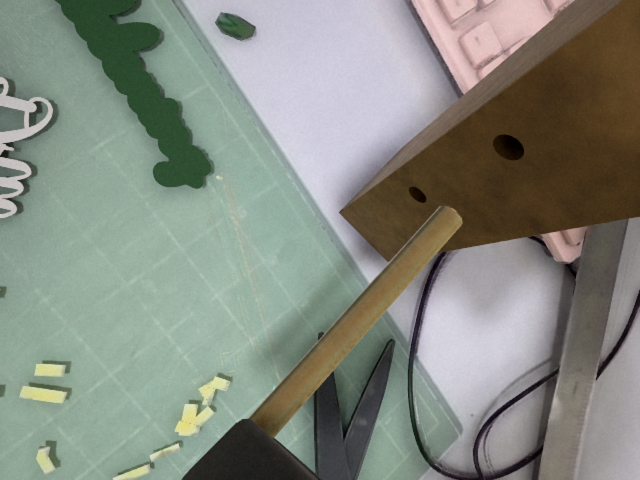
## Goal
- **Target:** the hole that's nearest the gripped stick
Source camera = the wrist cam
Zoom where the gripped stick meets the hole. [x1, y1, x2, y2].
[350, 90, 630, 370]
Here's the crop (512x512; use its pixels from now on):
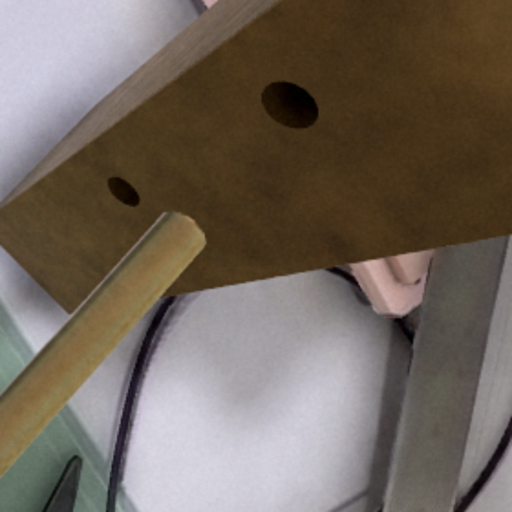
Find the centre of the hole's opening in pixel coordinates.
(289, 105)
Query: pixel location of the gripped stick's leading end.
(186, 226)
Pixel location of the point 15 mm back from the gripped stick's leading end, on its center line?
(93, 330)
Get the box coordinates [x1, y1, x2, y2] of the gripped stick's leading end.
[165, 207, 209, 244]
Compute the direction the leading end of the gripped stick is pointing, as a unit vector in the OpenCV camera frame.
[0.68, -0.71, 0.16]
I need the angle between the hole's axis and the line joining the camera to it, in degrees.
50
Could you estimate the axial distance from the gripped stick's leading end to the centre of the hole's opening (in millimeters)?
22.6
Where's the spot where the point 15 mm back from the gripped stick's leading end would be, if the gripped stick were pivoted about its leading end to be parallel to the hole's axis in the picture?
(97, 329)
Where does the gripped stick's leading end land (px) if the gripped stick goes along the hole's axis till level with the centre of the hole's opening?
(306, 88)
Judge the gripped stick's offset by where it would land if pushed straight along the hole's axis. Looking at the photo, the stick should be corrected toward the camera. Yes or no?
No
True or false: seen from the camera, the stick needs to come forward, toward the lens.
False
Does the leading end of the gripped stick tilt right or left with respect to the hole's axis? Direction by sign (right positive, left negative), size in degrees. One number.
1
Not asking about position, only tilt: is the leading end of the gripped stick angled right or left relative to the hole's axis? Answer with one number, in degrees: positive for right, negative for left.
1
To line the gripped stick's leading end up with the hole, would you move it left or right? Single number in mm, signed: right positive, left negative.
-0.3
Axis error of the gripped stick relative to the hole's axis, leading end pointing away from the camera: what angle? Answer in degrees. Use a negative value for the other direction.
-4
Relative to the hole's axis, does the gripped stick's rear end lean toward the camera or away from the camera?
away
